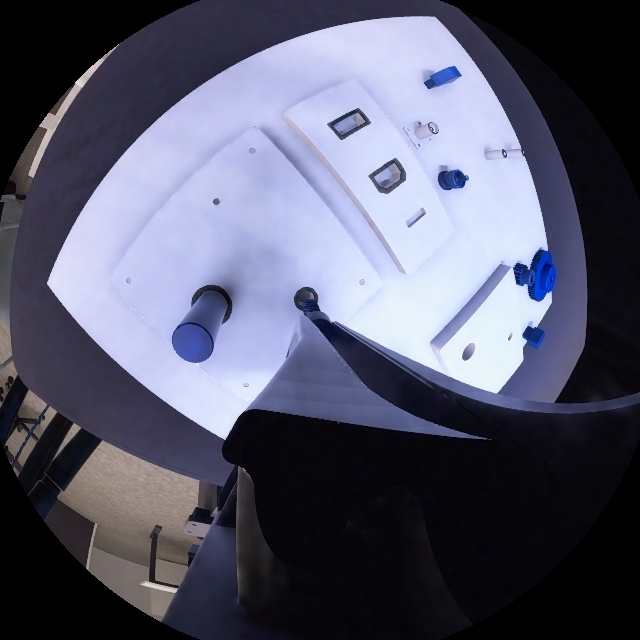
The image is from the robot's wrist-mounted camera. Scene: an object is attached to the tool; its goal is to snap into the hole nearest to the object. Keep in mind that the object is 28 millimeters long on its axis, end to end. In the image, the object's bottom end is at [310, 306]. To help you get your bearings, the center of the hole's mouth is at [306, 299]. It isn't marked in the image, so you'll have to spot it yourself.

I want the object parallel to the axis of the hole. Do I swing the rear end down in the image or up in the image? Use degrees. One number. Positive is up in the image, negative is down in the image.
+4
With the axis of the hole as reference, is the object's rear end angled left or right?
Left
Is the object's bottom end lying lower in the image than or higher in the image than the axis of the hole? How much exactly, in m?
Lower, 0.0019 m
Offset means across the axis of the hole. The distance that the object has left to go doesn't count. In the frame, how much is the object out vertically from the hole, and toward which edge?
1.9 mm, toward the bottom edge
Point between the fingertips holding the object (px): [314, 325]
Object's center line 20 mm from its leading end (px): [315, 324]
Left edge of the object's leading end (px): [302, 306]
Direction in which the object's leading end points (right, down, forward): [-0.16, -0.43, 0.89]
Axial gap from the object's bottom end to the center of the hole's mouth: 0.0062 m
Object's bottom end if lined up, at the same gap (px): [308, 302]
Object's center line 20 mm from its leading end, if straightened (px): [320, 320]
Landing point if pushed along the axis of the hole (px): [307, 302]
